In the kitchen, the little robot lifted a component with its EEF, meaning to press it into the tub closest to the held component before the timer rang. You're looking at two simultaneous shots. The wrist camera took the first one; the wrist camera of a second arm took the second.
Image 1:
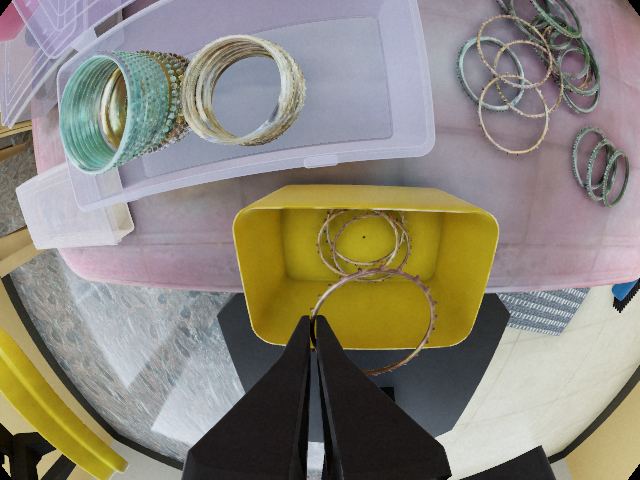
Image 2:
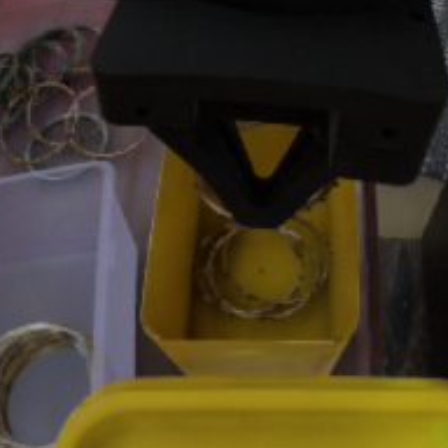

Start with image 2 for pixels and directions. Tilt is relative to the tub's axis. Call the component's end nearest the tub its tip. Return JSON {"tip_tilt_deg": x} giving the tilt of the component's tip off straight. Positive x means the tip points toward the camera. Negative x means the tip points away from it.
{"tip_tilt_deg": 8}
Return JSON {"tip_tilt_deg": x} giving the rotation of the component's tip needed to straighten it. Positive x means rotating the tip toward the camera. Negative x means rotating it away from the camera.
{"tip_tilt_deg": -8}
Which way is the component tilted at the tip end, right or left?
Right
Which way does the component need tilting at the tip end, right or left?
Left
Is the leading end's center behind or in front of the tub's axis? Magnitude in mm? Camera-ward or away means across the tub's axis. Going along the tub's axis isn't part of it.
1.8 mm behind
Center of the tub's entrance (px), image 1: (367,289)
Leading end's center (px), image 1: (374,326)
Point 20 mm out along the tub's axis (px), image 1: (369,315)
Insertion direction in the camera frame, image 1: [0.10, -0.39, 0.91]
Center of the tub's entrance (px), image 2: (255,201)
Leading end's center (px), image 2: (268,167)
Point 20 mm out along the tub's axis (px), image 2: (252,173)
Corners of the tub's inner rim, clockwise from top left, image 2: (174,96), (349,97), (356,345), (141,340)
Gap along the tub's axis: 20.6 mm
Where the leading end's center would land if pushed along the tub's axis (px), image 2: (269,197)
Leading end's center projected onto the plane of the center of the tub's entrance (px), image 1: (371,298)
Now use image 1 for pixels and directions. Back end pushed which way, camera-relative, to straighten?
Away from the camera.
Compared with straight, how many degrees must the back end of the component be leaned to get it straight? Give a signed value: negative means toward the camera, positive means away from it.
+7°
